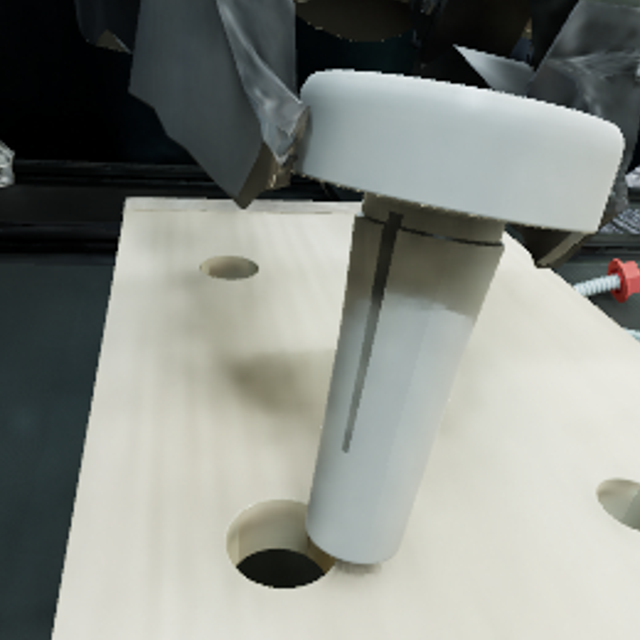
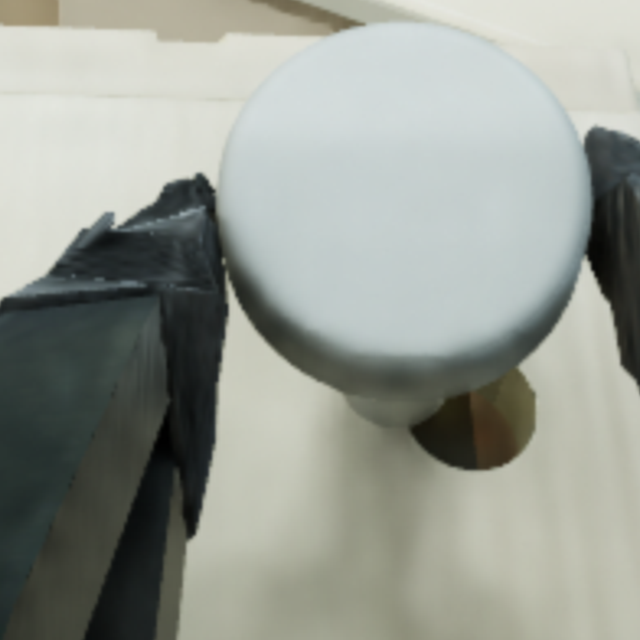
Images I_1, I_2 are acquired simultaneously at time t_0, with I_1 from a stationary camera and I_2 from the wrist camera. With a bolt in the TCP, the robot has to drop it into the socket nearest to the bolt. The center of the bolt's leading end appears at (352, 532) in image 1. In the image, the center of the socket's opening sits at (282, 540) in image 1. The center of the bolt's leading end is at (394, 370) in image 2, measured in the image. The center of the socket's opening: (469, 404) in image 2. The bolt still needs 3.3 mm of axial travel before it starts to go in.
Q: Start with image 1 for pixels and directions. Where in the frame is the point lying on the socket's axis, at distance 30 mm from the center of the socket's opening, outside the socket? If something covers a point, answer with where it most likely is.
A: (298, 365)

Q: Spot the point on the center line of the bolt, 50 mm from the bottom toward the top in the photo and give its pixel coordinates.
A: (446, 159)

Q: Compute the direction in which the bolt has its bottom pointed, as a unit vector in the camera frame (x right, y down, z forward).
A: [-0.18, 0.91, 0.38]

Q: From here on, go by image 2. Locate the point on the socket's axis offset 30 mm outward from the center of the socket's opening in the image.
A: (518, 272)

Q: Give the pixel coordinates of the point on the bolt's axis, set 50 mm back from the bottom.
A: (403, 204)

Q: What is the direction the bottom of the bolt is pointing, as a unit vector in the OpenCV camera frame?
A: [0.01, 0.54, 0.84]

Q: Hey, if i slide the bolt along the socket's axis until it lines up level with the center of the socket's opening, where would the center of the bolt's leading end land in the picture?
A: (391, 383)

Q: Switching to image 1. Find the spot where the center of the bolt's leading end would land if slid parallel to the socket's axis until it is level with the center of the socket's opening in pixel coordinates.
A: (349, 548)

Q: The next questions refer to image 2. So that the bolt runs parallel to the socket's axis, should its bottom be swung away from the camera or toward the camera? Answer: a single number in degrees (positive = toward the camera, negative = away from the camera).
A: 13

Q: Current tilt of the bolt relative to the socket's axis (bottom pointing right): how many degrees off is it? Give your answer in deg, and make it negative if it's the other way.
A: 3

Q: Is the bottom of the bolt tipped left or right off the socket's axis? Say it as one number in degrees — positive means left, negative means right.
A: -3

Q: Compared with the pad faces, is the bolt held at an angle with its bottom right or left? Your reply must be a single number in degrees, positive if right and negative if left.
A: 0
